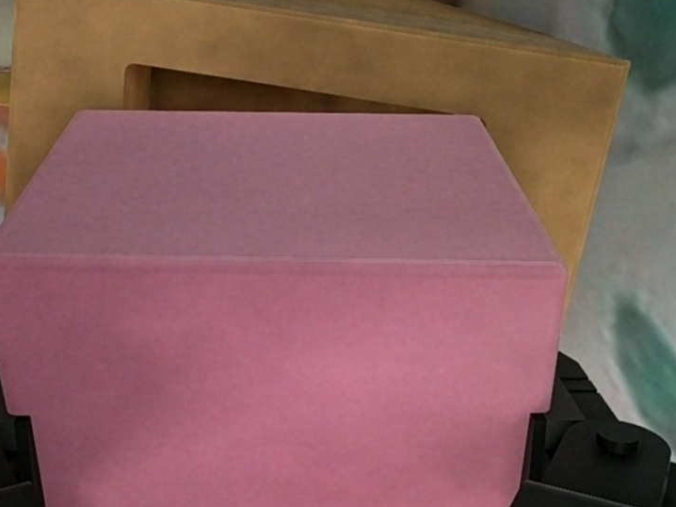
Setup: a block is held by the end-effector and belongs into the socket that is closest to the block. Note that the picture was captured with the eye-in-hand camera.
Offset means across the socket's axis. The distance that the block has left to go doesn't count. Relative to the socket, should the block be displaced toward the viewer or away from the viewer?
Away from the viewer
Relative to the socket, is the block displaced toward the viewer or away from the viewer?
Toward the viewer
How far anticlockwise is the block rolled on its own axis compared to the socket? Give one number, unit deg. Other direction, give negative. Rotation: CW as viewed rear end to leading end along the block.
8
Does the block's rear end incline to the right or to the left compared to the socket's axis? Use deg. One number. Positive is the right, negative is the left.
1
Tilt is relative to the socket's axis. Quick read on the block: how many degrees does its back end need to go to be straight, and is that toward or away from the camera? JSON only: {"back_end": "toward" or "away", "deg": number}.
{"back_end": "toward", "deg": 10}
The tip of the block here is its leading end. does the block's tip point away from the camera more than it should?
no
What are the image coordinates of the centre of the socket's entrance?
(286, 261)
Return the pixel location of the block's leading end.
(282, 282)
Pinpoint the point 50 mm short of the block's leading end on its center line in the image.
(280, 451)
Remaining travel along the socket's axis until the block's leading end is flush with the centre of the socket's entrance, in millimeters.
16 mm
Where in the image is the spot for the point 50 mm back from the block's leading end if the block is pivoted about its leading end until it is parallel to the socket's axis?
(275, 401)
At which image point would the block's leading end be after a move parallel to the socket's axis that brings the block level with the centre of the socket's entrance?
(283, 256)
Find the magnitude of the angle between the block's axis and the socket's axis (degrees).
10°
